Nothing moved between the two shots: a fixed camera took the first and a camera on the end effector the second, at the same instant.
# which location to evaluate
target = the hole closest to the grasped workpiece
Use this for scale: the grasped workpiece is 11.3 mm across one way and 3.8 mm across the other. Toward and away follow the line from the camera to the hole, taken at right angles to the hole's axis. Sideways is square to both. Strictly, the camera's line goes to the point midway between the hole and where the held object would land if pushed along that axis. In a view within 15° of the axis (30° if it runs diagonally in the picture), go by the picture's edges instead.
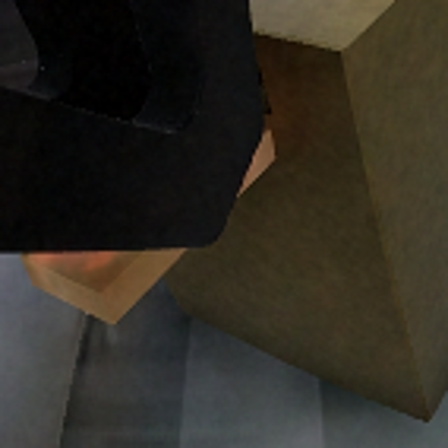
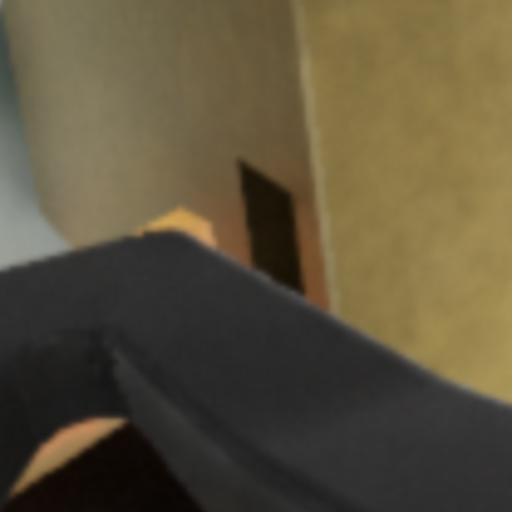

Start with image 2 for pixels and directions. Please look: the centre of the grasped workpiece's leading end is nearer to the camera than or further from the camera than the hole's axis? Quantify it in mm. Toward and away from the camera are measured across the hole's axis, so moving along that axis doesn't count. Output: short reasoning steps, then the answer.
Image 2: leading end at (212, 281), hole at (277, 276)
Image 1: leading end at (232, 135), hole at (214, 74)
Let g be the gap along the axis, d the offset away from image 2's camera, and s the offset downward in image 2
s ≈ -1.2 mm
In image 2 it looks 4.6 mm out along the axis: 0.92 g + 0.38 d = 4.6
In image 1 it looks 6.6 mm across the axis (down is positive): 0.99 d + 0.12 s = 6.6
Solving: g = 2.2 mm, d = 6.8 mm
So: further, 6.8 mm

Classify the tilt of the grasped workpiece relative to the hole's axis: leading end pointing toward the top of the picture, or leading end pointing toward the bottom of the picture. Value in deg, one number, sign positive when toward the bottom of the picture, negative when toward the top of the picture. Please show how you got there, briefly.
Leading end at (212, 281)
10 mm back along its center line: (98, 350)
If it were straight, that would be at (86, 327)
The difference has a component of 25.8 px toward the bottom of the picture
At about 14.78 px/mm, that's 25.8 / 14.78 = 1.7 mm
Its tail end leans asin(1.7 / 10) = 10° that way, so its leading end points toward the top of the picture
So: -10

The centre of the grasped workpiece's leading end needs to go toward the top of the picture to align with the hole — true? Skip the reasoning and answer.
no
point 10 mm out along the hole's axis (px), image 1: (156, 125)
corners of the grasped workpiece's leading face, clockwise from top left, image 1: (191, 112), (270, 129), (275, 158), (197, 140)
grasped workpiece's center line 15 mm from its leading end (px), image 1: (151, 208)
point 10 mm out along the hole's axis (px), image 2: (145, 324)
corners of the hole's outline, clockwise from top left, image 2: (237, 158), (291, 193), (318, 399), (264, 349)
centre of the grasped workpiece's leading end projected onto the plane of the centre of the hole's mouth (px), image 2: (238, 272)
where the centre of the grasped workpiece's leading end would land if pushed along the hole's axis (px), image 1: (244, 124)

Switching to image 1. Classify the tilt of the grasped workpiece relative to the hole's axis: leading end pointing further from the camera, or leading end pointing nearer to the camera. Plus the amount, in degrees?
further, 11°
